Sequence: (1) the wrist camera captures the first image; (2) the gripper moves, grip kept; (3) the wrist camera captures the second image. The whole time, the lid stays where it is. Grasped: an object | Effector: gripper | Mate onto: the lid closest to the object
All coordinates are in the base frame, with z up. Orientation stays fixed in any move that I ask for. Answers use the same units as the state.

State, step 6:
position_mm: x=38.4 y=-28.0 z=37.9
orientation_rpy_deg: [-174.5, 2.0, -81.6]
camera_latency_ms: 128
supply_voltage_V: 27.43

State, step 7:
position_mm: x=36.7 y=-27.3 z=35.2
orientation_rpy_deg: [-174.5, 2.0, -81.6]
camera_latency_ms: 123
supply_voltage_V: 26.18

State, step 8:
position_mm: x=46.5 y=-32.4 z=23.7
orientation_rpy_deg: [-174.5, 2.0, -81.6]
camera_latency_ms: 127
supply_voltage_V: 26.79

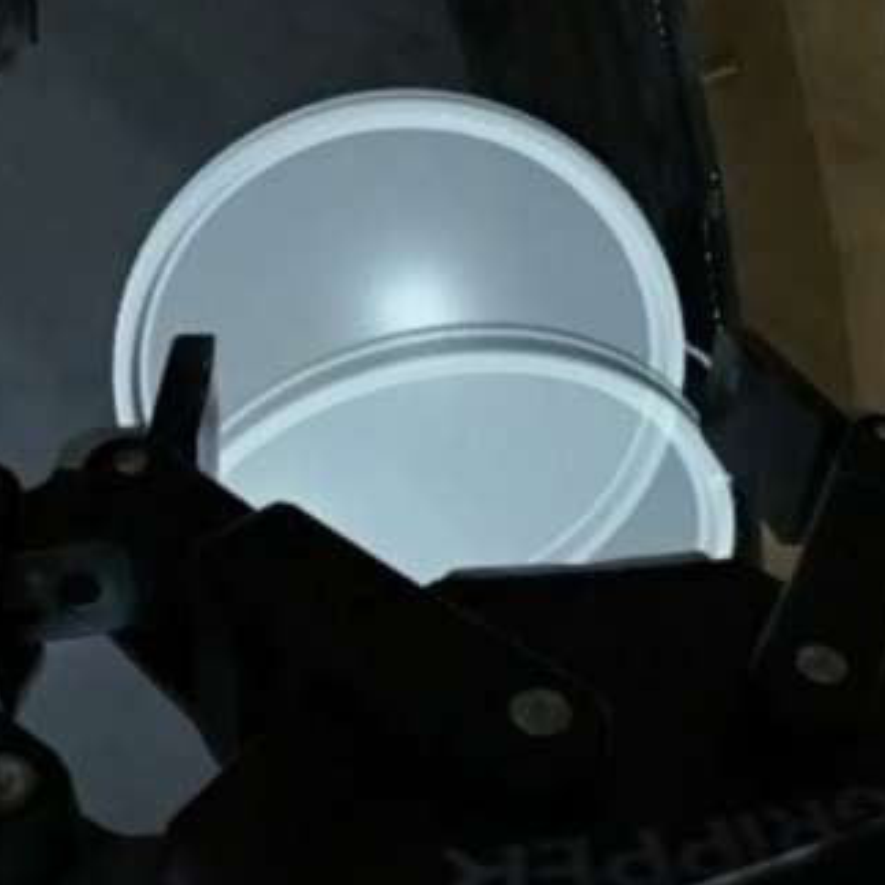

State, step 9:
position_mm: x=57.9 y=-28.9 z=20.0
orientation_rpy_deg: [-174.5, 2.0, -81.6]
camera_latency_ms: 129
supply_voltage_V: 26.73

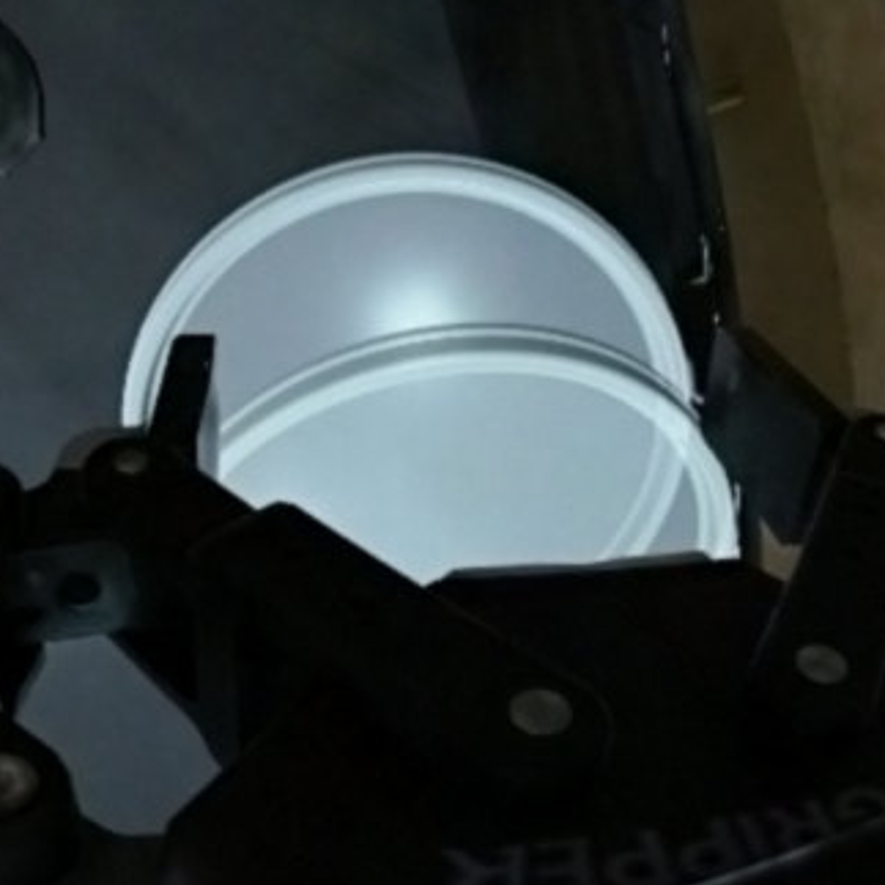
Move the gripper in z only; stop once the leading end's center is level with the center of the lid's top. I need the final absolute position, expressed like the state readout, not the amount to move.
x=57.9 y=-28.9 z=8.6
